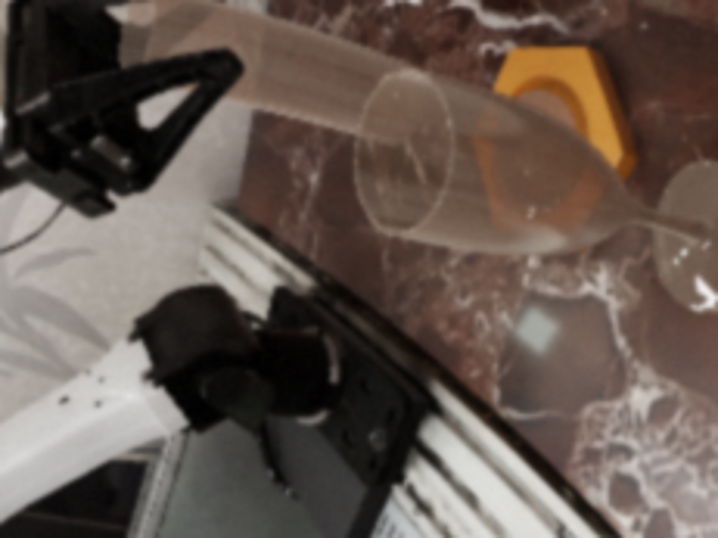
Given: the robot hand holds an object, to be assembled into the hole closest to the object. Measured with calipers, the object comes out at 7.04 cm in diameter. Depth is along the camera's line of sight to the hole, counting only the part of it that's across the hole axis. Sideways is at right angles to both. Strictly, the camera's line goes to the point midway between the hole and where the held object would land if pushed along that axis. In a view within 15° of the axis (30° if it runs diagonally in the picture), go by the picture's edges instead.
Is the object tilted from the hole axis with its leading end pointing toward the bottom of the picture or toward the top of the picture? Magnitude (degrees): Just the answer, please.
Down, 4°
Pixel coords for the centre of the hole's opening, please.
[540, 142]
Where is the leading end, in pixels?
[533, 154]
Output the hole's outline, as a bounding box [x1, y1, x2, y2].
[496, 75, 588, 210]
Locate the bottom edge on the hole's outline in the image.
[527, 208]
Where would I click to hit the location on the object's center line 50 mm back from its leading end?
[474, 130]
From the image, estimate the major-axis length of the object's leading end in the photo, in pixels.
128 px
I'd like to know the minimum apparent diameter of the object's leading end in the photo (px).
86 px
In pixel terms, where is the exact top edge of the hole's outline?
[550, 75]
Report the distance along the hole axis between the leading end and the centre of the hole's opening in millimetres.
Can't tell exactly from this far: roughly 0 to 45 mm. A closer look would settle it.
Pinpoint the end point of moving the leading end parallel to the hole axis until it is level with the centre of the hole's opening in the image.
[539, 155]
